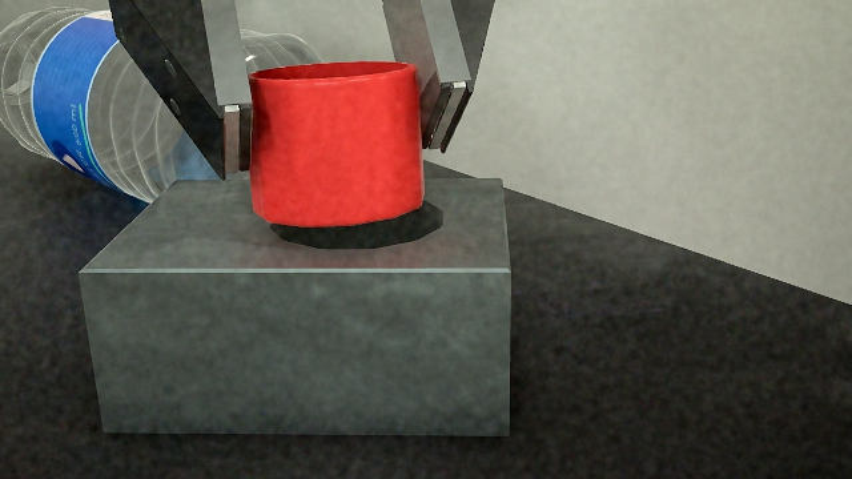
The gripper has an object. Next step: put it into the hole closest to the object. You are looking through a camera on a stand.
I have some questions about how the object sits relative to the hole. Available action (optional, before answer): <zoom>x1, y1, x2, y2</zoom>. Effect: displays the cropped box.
<zoom>140, 0, 570, 430</zoom>
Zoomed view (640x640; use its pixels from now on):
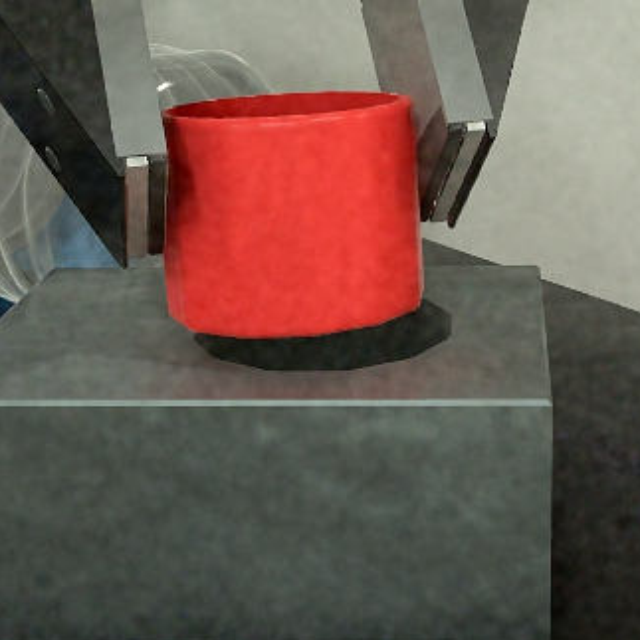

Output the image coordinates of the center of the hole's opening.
[325, 326]

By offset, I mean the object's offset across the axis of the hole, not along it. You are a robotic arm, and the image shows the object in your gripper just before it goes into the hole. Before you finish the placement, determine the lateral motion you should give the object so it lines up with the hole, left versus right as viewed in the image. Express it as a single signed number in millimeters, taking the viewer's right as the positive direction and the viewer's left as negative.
+3.6 mm

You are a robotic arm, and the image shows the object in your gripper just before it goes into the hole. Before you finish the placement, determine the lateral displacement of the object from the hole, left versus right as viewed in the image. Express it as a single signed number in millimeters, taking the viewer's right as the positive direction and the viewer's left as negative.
-3.6 mm

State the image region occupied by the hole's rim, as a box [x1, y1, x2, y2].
[194, 288, 452, 371]

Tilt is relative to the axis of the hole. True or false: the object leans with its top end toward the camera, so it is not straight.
False

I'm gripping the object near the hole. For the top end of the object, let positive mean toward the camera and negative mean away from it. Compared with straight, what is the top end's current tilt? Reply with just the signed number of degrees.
-4

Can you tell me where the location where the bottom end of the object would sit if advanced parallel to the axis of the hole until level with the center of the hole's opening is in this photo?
[299, 329]

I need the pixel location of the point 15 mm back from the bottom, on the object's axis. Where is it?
[290, 203]

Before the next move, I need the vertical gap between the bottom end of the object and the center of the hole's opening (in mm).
3.2

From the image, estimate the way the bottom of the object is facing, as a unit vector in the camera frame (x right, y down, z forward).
[0.05, 0.96, 0.29]

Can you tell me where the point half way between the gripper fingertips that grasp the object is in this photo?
[300, 193]

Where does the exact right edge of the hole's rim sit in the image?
[454, 319]
